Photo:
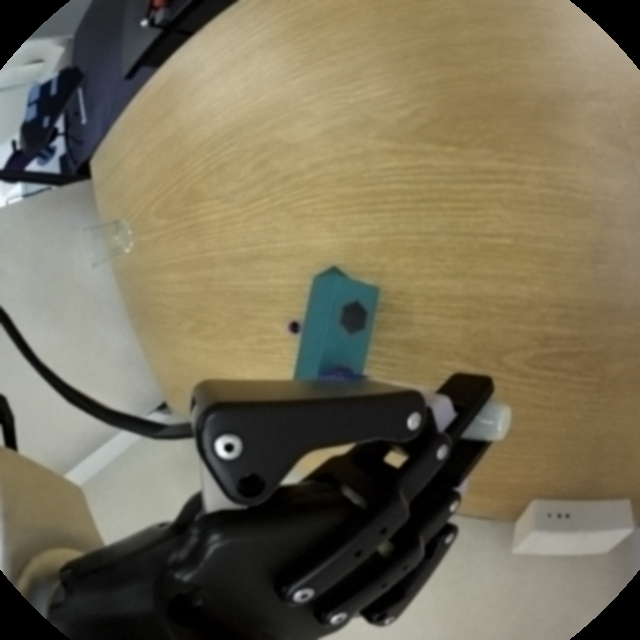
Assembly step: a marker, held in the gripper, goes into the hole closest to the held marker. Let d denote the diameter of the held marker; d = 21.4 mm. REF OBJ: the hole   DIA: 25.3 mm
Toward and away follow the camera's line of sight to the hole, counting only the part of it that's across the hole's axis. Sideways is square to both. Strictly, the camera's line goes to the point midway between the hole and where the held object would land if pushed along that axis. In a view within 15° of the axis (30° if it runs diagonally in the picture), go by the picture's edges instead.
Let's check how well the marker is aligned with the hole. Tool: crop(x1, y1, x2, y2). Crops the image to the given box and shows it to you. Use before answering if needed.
crop(260, 340, 390, 470)
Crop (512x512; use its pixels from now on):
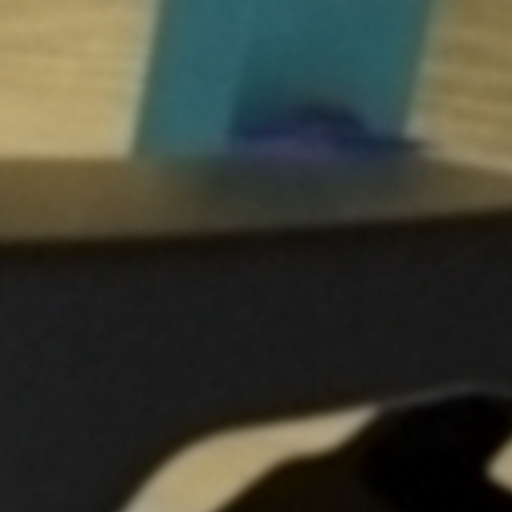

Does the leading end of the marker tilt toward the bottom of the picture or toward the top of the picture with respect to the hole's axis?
Down

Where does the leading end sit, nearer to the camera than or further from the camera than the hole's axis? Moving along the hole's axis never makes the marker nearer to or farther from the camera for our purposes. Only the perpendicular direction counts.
Nearer

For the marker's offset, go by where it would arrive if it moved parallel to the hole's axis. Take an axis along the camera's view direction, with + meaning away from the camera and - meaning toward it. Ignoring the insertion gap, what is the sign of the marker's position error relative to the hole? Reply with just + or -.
-
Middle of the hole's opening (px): [318, 168]
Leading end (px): [254, 167]
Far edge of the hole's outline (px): [364, 195]
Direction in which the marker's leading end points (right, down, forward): [-0.54, 0.04, 0.84]
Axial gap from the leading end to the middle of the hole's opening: 1.7 mm
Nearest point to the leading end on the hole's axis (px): [322, 170]
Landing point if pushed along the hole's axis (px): [250, 165]
